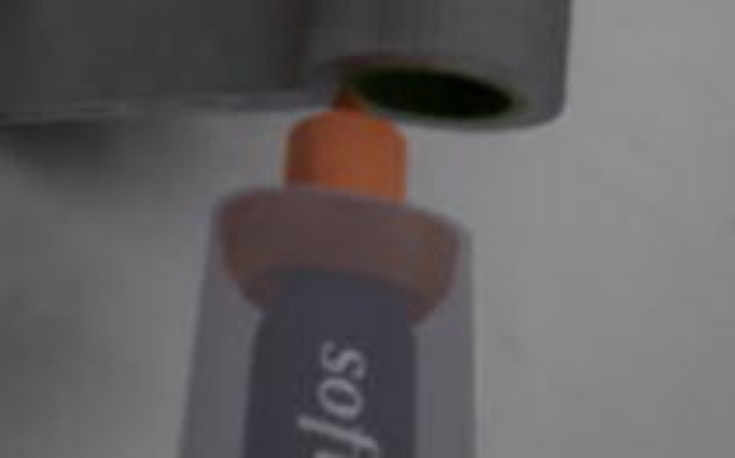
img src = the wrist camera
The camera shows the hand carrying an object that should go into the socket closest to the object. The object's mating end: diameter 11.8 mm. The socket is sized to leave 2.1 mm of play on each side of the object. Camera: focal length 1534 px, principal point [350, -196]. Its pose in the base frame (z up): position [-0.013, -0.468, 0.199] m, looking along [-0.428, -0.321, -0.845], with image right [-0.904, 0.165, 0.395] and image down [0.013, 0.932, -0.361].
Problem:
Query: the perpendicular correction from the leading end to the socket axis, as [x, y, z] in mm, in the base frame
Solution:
[-7.0, 2.4, 3.8]
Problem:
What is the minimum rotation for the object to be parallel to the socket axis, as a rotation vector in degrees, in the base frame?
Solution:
[-21, 7, 5]
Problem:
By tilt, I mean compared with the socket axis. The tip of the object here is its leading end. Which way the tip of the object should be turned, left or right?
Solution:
It should be turned to the right.
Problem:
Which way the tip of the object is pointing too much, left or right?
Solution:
It points too much to the left.
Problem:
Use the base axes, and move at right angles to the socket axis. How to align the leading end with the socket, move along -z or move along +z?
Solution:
+z
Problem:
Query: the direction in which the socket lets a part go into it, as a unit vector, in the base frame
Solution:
[-0.32, -0.95, 0.00]
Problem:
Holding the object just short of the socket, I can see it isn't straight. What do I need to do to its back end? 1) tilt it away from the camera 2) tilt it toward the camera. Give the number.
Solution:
1
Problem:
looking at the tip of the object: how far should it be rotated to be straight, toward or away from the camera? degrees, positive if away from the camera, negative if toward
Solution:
-23°
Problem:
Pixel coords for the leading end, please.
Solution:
[350, 92]
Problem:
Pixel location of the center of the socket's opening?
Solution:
[432, 95]
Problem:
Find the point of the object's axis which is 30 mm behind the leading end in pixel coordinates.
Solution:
[334, 368]
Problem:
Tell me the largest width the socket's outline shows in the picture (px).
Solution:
160 px
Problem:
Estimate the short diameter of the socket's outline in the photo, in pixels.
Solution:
44 px
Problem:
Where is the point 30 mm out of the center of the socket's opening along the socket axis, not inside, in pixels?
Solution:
[397, 411]
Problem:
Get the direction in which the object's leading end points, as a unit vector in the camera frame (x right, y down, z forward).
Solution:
[0.04, -0.65, 0.76]
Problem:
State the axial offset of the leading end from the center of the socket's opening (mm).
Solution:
0.7 mm
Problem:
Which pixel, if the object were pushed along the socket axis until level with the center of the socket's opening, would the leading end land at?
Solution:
[350, 86]
